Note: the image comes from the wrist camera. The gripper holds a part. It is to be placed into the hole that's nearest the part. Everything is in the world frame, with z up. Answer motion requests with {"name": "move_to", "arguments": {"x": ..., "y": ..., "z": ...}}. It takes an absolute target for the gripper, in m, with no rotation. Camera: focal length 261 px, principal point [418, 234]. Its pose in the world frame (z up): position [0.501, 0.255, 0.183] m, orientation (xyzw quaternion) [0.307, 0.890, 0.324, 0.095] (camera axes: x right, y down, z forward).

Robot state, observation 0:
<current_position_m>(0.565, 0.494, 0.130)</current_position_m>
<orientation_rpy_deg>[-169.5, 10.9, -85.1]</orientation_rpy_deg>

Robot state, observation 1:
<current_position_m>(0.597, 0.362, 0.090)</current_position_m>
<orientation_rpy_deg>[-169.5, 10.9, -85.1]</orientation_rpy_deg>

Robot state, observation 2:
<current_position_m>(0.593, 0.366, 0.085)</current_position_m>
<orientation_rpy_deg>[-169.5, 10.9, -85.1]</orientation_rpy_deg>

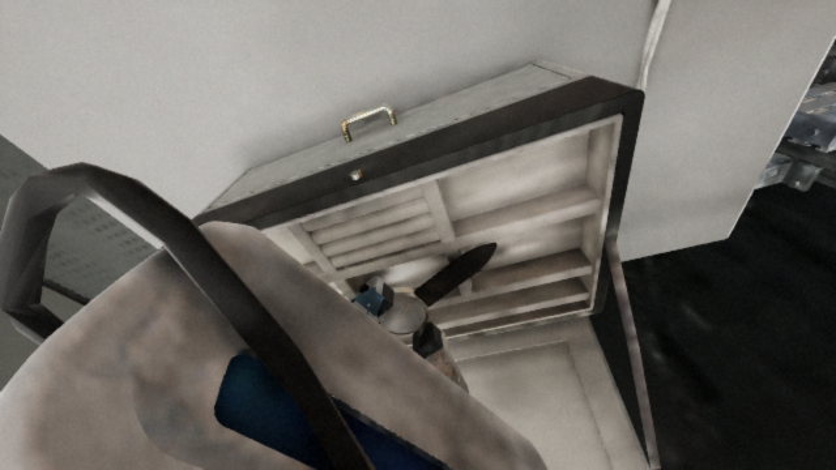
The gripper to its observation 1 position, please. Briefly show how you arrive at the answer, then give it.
Now at (0.593, 0.366, 0.085)
Move by (0.004, -0.004, 0.005)
x: 0.593 + 0.004 = 0.597
y: 0.366 - 0.004 = 0.362
z: 0.085 + 0.005 = 0.090
Final answer: {"name": "move_to", "arguments": {"x": 0.597, "y": 0.362, "z": 0.090}}
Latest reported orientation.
[-169.5, 10.9, -85.1]
